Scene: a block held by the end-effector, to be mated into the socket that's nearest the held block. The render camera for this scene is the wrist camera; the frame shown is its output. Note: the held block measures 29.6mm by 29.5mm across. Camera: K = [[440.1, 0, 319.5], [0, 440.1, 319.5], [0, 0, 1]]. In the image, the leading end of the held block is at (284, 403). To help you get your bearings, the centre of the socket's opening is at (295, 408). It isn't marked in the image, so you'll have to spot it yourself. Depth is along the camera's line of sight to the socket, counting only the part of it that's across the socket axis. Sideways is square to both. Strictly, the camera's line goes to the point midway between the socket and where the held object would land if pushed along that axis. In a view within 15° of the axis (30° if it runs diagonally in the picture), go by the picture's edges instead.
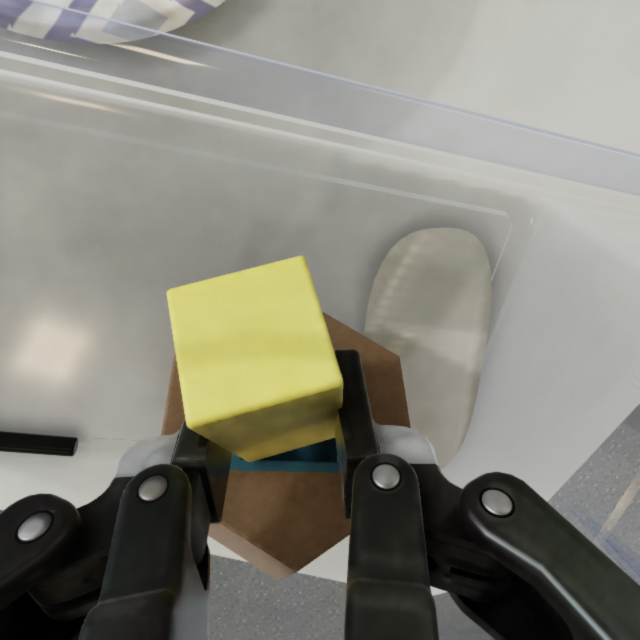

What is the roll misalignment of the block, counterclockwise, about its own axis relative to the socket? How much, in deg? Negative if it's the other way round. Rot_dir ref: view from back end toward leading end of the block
14

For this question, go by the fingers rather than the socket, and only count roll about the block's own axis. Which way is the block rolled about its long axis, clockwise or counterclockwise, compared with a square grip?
Counterclockwise

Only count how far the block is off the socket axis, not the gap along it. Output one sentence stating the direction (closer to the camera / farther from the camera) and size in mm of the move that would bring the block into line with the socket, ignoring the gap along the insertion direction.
Move it 3.5 mm farther from the camera.

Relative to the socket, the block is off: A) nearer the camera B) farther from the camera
A

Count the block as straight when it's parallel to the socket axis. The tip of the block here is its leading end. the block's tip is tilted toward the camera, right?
no

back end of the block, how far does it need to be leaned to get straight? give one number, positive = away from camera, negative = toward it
+16°

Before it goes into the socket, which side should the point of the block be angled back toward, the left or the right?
It should be angled back toward the left.

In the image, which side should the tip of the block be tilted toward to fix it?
Left
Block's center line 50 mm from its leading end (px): (258, 351)
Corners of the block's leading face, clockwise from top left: (230, 372), (316, 349), (341, 436), (248, 463)
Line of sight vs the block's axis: 14°
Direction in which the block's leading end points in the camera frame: [0.04, 0.40, 0.92]
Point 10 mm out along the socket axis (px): (301, 396)
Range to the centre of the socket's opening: 15.1 cm
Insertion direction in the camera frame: [-0.24, 0.54, 0.81]
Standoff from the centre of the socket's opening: 0.73 cm
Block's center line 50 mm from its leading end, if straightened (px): (322, 318)
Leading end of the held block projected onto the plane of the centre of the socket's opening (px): (280, 412)
